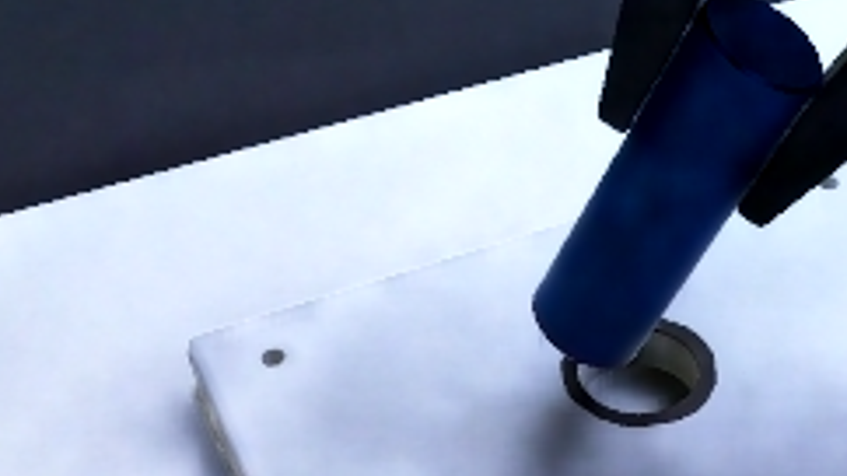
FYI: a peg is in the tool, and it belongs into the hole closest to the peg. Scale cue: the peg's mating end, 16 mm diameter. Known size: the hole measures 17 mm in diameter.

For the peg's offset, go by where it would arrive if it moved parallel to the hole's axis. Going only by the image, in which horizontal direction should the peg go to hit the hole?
Rightward

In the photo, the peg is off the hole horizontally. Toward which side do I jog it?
The right side

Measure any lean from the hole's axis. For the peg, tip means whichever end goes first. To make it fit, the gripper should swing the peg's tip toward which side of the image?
Right

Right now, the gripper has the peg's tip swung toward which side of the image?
Left

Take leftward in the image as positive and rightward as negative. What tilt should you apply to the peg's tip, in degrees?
-26°
